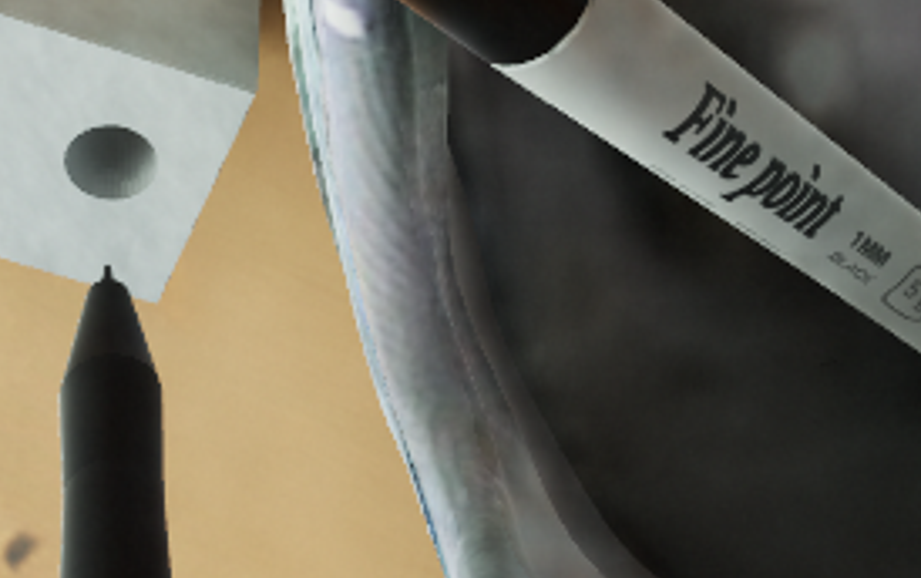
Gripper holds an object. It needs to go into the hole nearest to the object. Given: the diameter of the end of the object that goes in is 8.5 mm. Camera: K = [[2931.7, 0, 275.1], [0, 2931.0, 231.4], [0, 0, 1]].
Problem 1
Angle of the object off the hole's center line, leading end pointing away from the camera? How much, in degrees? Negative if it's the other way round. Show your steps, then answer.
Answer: If it were straight, the object would be seen about 40° from end-on
It's seen about 34° from end-on
Its rear end leans 40 - 34 = 6° closer to the camera, so its leading end points farther from the camera
Answer: 6

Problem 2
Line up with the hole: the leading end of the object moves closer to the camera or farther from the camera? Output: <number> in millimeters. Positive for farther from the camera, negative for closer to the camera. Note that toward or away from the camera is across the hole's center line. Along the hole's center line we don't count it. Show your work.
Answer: Leading end at (107, 266), hole at (111, 163)
Gap along the axis ≈ 18.6 mm
Pushed straight in, it lands at (117, 144)
Its miss has a component of 19.4 px closer to the camera
Scale that way ≈ 8.2 px/mm
Offset = 19.4 / 8.2 = 2.4 mm
Answer: 2.4

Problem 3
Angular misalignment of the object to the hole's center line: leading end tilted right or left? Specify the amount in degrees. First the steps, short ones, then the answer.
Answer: Leading end at (107, 266)
30 mm back along its center line: (118, 465)
If it were straight, that would be at (87, 493)
The difference has a component of 27.7 px right
At about 12.0 px/mm, that's 27.7 / 12.0 = 2.3 mm
Its rear end leans asin(2.3 / 30) = 4° that way, so its leading end points left
Answer: Left, 4 degrees

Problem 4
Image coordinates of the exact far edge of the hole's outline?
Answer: (107, 200)

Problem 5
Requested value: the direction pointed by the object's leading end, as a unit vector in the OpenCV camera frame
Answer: [-0.08, -0.54, 0.84]
